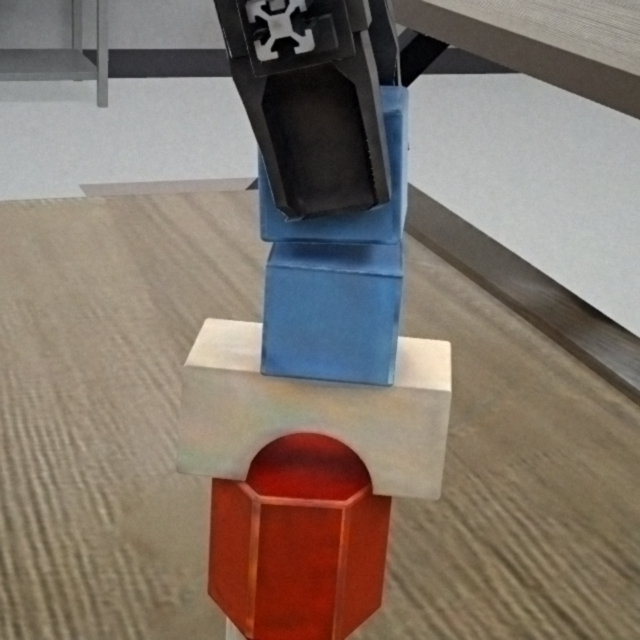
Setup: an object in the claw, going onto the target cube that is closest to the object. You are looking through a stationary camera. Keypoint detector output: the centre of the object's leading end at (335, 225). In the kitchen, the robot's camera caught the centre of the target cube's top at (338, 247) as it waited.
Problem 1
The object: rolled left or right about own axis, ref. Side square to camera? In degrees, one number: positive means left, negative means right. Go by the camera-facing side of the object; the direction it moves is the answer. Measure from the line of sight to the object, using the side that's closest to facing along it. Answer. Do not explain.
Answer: +6
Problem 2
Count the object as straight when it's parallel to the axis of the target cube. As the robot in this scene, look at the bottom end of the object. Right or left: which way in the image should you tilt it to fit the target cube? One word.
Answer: left
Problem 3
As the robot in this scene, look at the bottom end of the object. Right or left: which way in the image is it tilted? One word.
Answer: right
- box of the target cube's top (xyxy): [263, 222, 405, 275]
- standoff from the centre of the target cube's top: 4.8 mm
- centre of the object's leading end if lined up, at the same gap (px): (339, 227)
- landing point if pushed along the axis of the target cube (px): (334, 246)
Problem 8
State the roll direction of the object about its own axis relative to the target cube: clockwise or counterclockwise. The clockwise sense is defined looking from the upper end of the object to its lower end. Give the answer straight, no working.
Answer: clockwise
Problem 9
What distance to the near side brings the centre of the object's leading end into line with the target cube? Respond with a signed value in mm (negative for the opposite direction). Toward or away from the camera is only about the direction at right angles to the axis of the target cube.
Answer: +0.6
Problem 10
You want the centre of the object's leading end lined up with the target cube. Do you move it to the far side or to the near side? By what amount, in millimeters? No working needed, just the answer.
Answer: 0.6 mm to the near side
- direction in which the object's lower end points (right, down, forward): [0.01, 0.93, 0.36]
